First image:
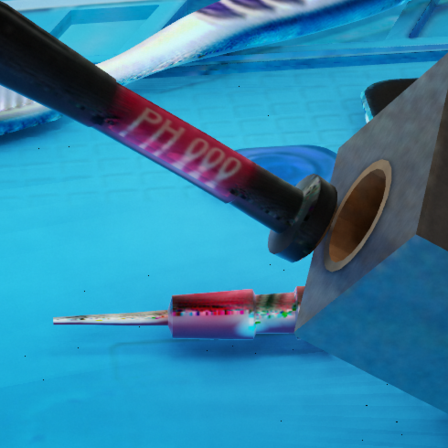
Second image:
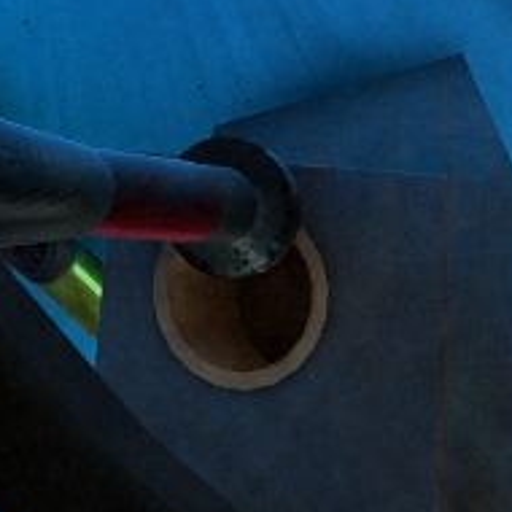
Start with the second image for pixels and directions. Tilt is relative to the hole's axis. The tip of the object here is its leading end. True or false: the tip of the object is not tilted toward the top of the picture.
False
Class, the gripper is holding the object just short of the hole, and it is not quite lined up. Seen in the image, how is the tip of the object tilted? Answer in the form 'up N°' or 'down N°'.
up 3°
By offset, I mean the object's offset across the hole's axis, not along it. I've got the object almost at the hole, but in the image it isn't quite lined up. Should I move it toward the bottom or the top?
bottom
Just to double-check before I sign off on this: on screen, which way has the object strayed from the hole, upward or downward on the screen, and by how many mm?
Upward, 9 mm
